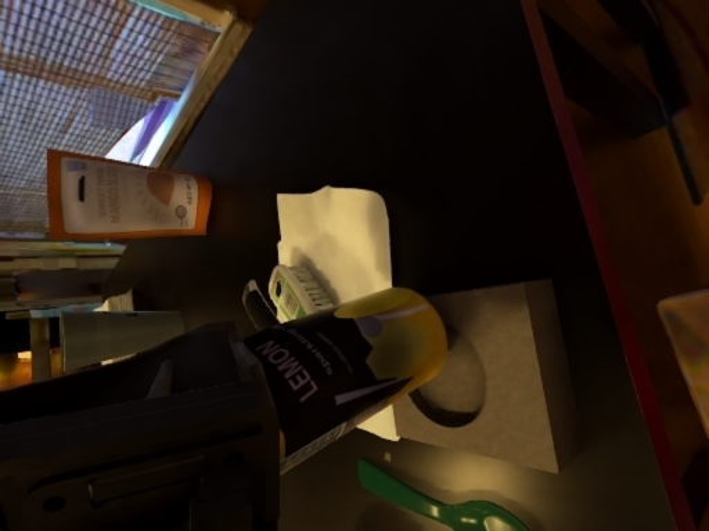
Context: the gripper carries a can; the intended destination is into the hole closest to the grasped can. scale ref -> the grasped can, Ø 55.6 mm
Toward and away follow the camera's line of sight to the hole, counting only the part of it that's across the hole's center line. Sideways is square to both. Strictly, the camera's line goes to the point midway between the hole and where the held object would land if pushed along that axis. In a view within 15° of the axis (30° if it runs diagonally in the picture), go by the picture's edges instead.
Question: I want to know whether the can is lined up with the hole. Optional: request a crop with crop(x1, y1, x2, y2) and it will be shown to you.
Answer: crop(230, 191, 570, 531)
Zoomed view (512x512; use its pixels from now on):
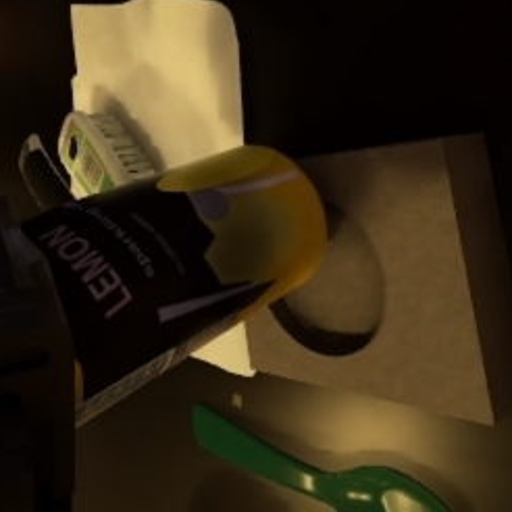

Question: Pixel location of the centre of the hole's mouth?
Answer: (314, 274)

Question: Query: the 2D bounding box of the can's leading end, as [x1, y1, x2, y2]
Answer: [232, 151, 327, 267]

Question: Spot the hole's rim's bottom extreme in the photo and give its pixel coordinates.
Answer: (339, 356)

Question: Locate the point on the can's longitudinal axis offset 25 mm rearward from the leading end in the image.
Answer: (233, 229)

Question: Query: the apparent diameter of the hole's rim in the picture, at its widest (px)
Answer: 167 px

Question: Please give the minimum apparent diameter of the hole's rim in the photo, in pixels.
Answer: 120 px

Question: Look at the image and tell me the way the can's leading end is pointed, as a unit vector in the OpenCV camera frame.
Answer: [0.72, -0.18, 0.67]

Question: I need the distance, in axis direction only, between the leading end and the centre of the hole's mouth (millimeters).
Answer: 5 mm

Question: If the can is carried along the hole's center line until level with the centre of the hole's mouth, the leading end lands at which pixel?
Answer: (284, 208)

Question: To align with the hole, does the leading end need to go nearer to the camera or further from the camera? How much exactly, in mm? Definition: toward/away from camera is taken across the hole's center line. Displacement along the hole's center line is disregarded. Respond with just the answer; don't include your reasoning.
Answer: Nearer, 5 mm

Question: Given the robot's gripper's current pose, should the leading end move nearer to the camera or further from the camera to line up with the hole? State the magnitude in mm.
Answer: Nearer, 5 mm
